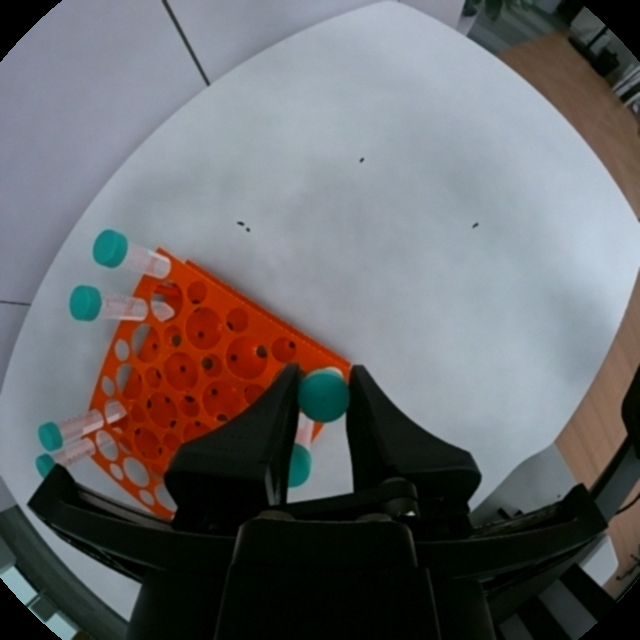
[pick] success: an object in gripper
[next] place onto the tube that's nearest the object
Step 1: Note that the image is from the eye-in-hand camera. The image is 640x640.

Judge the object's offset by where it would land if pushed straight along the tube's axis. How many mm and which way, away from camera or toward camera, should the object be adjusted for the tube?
6.4 mm away from the camera.
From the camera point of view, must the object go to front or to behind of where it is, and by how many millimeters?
To behind, 6.4 mm
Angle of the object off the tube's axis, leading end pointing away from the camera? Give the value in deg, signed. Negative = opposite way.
1
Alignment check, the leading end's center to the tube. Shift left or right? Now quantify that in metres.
right, 0.0034 m
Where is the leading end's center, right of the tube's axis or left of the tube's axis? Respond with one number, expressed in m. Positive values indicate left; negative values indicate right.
0.0034
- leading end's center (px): (323, 393)
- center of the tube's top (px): (332, 407)
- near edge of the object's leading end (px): (323, 368)
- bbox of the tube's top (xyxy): [312, 388, 351, 425]
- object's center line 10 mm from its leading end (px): (323, 398)
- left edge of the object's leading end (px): (298, 393)
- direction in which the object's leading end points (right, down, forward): [0.01, 0.04, 1.00]
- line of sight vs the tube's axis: 17°
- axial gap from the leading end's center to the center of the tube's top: 0.0003 m
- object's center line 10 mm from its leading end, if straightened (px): (323, 399)
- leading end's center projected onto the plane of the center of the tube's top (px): (323, 393)
